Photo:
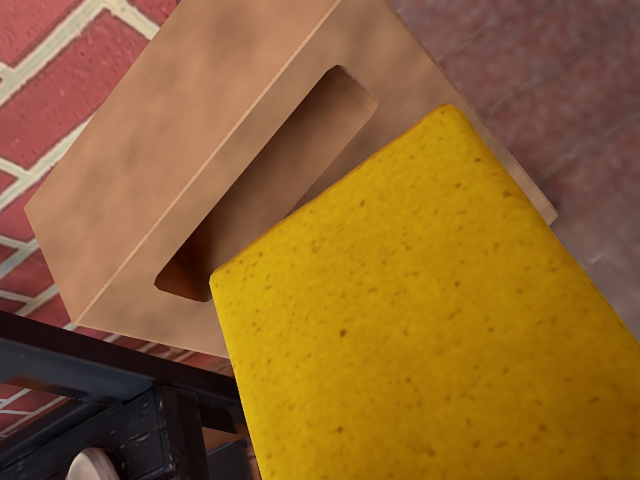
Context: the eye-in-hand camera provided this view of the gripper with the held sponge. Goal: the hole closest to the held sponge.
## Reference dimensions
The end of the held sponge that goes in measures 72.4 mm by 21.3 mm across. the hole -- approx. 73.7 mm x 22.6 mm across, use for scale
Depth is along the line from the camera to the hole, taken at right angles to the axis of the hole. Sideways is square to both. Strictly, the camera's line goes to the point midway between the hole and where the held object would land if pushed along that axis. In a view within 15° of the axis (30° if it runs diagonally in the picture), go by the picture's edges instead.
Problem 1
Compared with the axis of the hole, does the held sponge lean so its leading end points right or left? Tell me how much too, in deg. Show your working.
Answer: Leading end at (339, 207)
50 mm back along its center line: (425, 383)
If it were straight, that would be at (476, 354)
The difference has a component of 57.2 px left
At about 5.11 px/mm, that's 57.2 / 5.11 = 11.2 mm
Its back end leans asin(11.2 / 50) = 13° that way, so its leading end points right
Final answer: Right, 13°
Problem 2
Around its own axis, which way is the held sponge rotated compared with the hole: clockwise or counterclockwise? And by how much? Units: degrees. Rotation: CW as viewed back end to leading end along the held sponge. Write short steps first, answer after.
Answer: Across its leading end, its midline runs from (229, 285) to (461, 118)
Matched to the hole, that would run from (237, 289) to (455, 111)
So it's rolled about 5° clockwise
Final answer: Clockwise, 5°
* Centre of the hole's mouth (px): (266, 193)
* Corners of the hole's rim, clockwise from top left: (337, 58), (383, 102), (208, 305), (147, 286)
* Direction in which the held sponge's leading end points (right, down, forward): [-0.32, -0.72, 0.62]
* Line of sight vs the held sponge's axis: 50°
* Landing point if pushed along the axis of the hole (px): (302, 167)
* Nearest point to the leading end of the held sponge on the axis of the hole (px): (301, 235)
